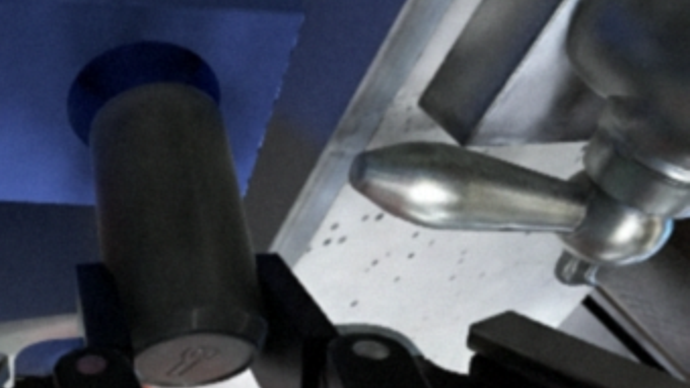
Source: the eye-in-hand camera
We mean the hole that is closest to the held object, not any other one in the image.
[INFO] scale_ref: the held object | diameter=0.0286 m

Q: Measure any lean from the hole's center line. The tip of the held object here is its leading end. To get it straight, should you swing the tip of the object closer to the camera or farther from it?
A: farther
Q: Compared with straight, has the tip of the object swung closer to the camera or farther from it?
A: closer
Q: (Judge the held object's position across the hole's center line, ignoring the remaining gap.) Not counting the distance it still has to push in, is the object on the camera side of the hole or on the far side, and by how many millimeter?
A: On the far side, 1.7 mm.
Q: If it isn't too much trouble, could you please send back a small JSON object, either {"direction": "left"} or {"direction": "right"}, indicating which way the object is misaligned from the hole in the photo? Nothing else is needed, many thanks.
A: {"direction": "right"}
